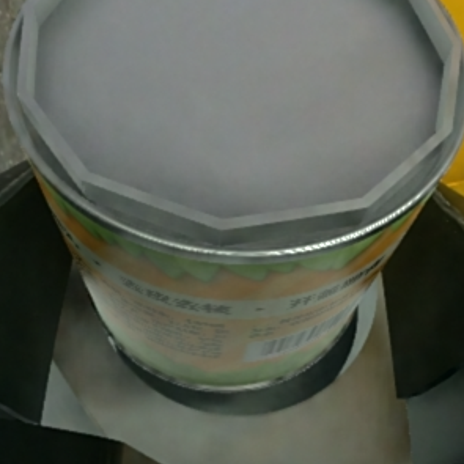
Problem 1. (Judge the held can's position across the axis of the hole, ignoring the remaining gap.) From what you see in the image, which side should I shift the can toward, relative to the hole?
The right
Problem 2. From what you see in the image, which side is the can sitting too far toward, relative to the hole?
The left
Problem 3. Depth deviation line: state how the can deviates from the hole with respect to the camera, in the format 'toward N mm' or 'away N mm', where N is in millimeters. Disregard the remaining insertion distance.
away 5 mm
